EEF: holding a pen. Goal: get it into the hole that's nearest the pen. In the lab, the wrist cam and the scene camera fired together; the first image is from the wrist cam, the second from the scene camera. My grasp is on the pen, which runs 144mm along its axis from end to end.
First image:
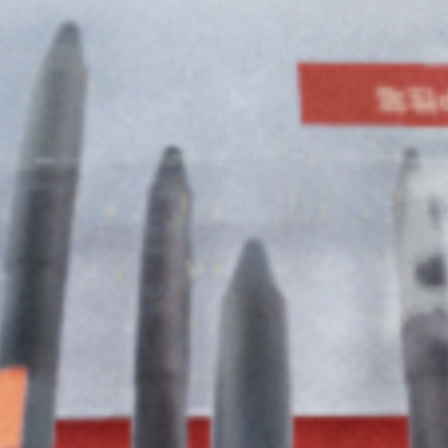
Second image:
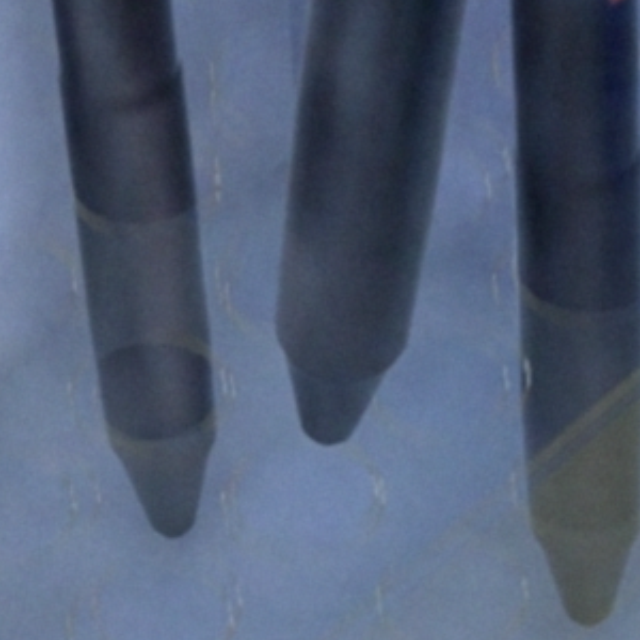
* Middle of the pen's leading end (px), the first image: (253, 243)
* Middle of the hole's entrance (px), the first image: (253, 209)
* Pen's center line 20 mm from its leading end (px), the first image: (252, 342)
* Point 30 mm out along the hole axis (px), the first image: (256, 367)
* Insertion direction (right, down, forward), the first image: [-0.03, -0.87, 0.49]
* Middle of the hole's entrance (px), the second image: (303, 493)
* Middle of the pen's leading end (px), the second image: (326, 433)
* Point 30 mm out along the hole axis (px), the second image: (294, 232)
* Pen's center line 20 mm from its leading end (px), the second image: (349, 270)
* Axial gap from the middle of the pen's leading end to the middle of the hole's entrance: 9.1 mm
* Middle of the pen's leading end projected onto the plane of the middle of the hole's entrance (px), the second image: (328, 508)
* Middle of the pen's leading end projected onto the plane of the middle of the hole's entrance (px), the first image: (252, 199)
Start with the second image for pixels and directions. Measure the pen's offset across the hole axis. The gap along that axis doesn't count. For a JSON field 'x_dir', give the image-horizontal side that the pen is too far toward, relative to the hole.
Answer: right
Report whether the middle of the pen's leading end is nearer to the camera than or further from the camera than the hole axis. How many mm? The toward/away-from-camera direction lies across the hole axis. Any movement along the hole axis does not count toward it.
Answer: 1.6 mm nearer
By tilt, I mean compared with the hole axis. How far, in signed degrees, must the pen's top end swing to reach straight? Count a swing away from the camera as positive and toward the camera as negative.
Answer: +4°
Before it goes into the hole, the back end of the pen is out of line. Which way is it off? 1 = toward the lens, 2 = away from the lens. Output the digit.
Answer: 1
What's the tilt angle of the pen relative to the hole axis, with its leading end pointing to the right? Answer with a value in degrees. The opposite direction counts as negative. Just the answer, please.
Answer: -6
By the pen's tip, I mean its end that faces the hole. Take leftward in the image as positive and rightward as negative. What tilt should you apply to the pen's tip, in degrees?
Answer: -6°
